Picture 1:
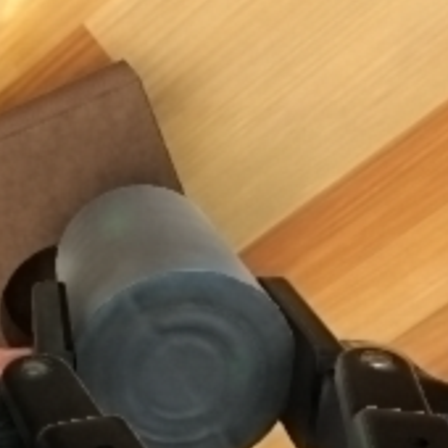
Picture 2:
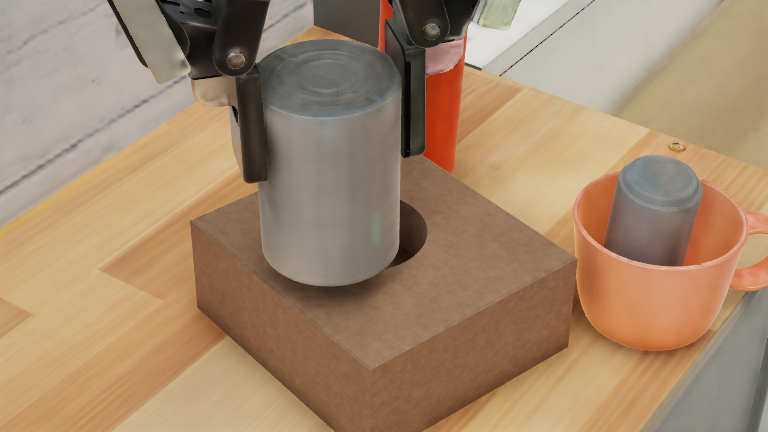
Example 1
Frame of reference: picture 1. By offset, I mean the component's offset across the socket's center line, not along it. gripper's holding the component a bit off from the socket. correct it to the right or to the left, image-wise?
to the left
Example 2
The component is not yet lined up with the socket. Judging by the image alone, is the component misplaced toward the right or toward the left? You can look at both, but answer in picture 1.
Toward the right
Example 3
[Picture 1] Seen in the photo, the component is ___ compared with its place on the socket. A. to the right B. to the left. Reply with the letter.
A
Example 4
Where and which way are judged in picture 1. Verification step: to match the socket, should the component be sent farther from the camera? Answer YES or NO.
YES
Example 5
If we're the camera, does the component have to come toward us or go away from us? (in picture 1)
away from us
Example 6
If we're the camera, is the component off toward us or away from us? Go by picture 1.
toward us
